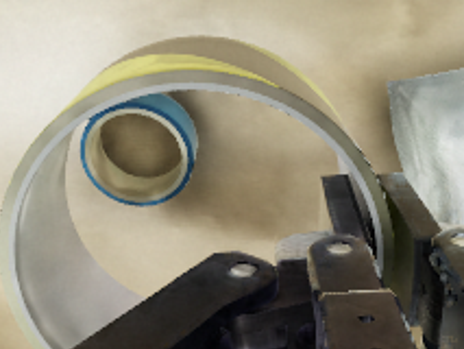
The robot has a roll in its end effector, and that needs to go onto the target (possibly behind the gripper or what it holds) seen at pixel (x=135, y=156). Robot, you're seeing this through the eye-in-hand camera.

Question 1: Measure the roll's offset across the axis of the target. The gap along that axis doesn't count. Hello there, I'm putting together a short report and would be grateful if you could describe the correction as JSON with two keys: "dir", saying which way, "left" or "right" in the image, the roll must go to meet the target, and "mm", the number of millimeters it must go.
{"dir": "left", "mm": 21}

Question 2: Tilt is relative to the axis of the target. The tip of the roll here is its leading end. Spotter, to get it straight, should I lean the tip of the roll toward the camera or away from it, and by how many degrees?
Toward the camera, 11°
